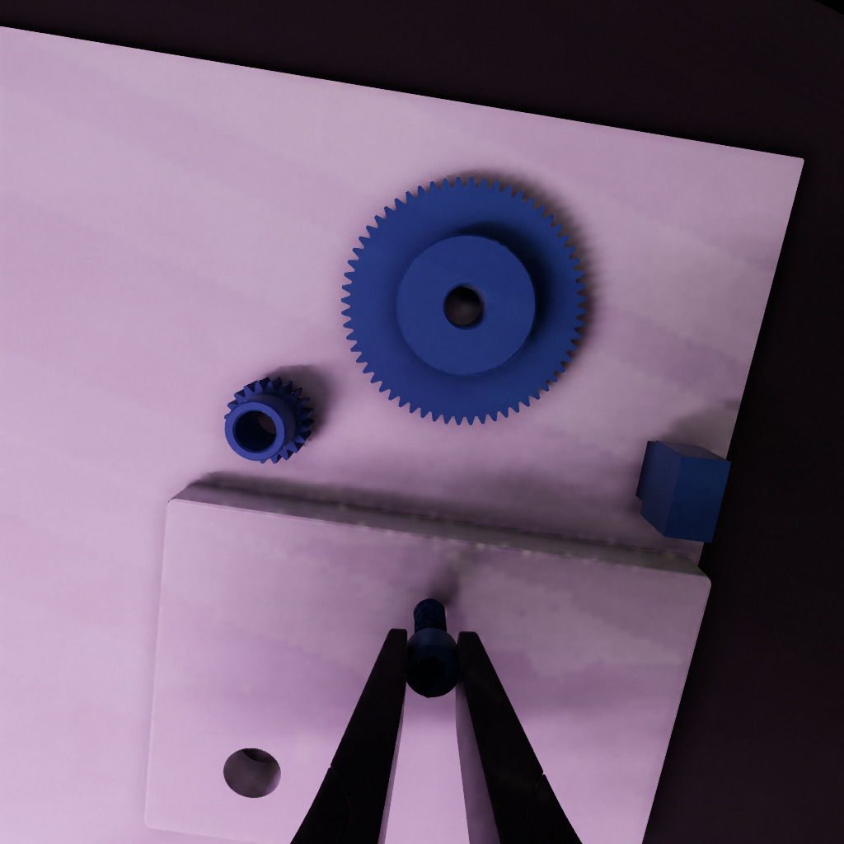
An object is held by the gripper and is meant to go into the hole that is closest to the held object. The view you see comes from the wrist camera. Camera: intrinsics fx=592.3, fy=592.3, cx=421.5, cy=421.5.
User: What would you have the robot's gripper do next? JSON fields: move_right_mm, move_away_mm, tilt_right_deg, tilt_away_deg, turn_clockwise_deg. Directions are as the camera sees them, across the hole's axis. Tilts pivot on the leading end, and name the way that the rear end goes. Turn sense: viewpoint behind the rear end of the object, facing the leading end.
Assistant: {"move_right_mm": 0.1, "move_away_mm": 3.0, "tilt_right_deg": -1, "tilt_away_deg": 3, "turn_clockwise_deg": 0}
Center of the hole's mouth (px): [430, 614]
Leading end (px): [429, 612]
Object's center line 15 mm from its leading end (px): [430, 640]
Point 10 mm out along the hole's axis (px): [430, 634]
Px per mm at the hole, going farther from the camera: 3.3
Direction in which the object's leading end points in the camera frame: [0.00, -0.14, 0.99]
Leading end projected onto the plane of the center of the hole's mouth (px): [429, 604]
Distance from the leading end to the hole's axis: 3 mm
